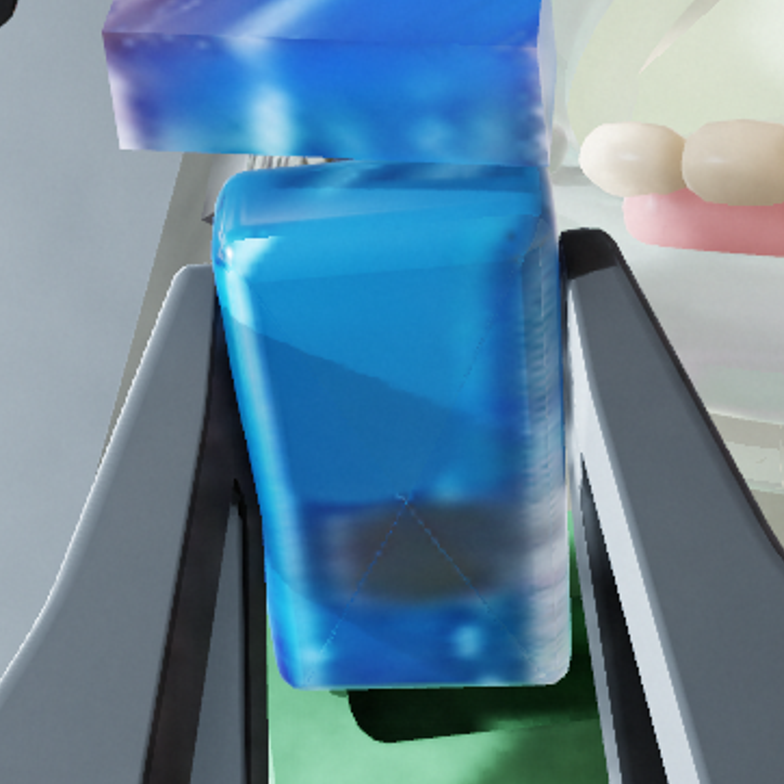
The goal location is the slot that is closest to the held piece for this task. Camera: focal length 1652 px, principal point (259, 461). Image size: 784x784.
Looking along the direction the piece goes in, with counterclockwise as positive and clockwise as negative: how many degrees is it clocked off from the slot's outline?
-8°

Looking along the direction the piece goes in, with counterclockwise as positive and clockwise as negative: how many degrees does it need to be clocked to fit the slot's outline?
8°

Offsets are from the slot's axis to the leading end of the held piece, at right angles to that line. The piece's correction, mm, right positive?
6.9 mm
